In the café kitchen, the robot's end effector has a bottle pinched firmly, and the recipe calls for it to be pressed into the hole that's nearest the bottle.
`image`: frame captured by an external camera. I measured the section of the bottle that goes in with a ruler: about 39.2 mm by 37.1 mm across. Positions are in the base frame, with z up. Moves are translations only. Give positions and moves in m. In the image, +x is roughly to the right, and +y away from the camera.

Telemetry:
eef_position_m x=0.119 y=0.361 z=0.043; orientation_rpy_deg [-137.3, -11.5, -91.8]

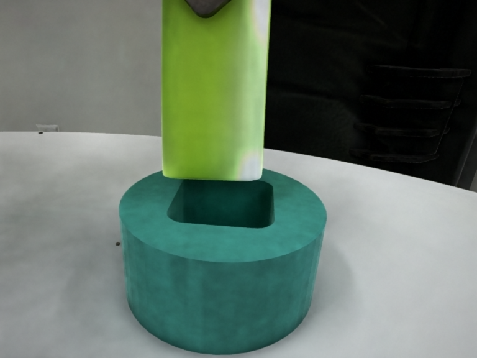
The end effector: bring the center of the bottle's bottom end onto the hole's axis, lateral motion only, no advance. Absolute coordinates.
x=0.124 y=0.350 z=0.043
